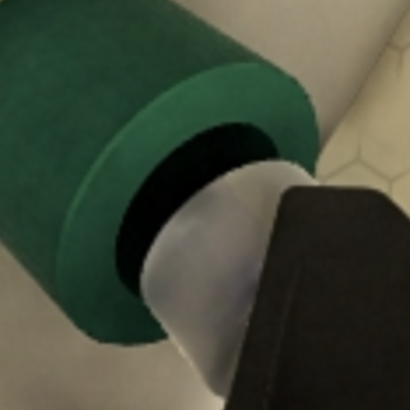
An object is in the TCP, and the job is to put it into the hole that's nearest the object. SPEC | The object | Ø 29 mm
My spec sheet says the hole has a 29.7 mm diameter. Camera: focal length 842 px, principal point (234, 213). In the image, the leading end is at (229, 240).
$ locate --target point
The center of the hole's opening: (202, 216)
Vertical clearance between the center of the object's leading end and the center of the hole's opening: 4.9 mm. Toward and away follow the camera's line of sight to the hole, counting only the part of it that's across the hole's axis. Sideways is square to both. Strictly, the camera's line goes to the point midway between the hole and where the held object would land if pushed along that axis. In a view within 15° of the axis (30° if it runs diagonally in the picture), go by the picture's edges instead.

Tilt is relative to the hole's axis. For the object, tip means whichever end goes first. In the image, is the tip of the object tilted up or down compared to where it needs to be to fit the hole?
up
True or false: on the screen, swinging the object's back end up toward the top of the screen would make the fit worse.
False
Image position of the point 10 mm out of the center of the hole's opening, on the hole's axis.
(248, 254)
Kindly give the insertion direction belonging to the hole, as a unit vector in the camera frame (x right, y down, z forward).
[-0.64, -0.52, 0.56]
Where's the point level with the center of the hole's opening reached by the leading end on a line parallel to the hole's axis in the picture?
(207, 222)
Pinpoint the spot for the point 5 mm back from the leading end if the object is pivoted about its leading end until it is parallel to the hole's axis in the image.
(252, 260)
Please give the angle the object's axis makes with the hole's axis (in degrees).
7.8
